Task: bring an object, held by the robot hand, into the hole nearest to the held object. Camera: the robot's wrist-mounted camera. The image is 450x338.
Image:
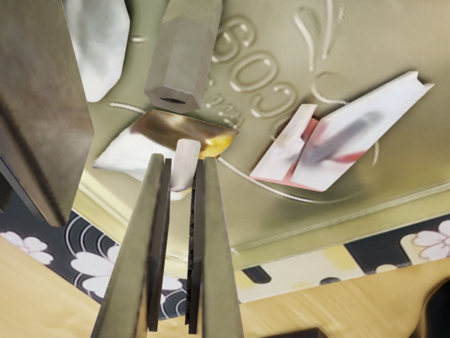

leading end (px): (190, 139)
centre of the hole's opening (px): (172, 100)
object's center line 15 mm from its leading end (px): (180, 186)
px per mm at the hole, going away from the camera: 1.3
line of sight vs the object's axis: 73°
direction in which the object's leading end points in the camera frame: [0.18, -0.95, 0.25]
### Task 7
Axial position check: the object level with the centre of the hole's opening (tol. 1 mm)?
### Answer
no
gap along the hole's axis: 11.5 mm
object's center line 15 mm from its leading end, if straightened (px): (180, 185)
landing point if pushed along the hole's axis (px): (197, 105)
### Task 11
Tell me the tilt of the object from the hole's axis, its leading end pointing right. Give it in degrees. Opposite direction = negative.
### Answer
0
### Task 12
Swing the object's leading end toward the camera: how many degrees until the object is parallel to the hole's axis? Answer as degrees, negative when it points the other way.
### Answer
-3
